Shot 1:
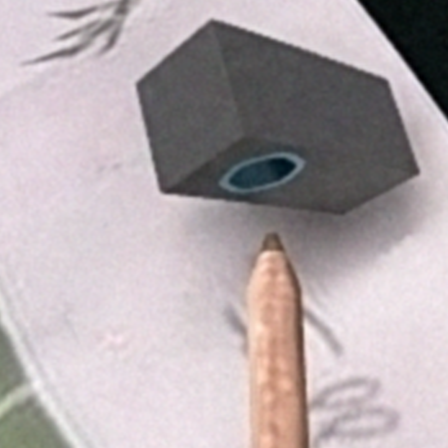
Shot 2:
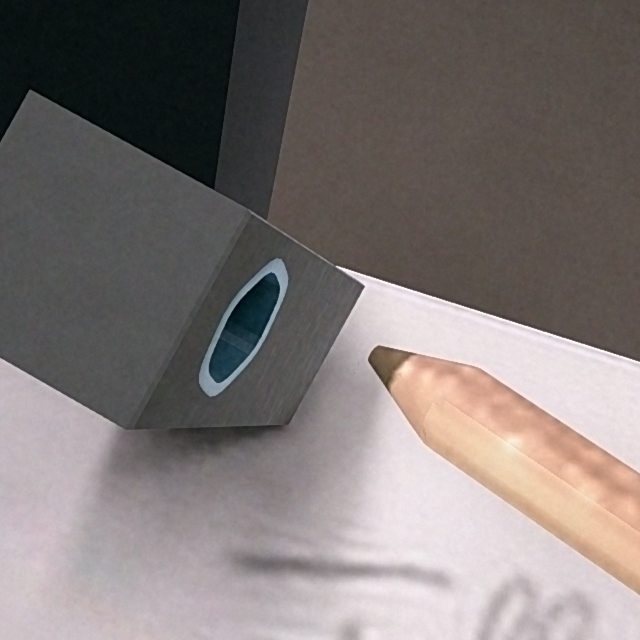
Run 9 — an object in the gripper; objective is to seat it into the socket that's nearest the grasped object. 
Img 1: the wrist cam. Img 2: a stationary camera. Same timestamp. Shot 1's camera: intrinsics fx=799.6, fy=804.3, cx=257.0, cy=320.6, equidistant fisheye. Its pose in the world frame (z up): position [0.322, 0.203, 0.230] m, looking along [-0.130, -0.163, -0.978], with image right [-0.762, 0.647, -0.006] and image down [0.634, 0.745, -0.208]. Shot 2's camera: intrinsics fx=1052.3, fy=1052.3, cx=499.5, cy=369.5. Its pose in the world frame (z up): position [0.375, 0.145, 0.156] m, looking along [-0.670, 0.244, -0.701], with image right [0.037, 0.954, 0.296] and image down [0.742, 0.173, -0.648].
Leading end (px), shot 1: (271, 234)
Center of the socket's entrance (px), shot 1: (262, 173)
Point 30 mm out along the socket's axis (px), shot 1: (294, 289)
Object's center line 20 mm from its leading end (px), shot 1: (275, 319)
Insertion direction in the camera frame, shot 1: [-0.25, -0.95, 0.20]
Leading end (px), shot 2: (374, 354)
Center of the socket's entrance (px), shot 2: (245, 328)
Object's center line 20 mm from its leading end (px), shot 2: (500, 439)
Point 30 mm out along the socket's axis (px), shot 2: (434, 433)
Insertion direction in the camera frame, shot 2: [-0.87, -0.48, 0.08]
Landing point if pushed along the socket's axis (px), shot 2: (244, 281)
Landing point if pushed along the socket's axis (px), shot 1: (250, 157)
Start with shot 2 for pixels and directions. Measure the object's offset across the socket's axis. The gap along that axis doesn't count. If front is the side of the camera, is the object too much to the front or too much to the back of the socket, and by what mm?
Too much to the front, 10.2 mm.
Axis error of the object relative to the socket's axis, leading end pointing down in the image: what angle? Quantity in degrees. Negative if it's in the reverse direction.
-5
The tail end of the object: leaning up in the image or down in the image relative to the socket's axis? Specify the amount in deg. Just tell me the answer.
5° down
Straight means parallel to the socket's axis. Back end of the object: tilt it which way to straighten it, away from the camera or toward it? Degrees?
Away from the camera, 13°
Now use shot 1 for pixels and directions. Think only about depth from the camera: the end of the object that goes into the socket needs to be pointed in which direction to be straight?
Toward the camera
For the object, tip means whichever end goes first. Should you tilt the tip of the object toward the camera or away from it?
toward
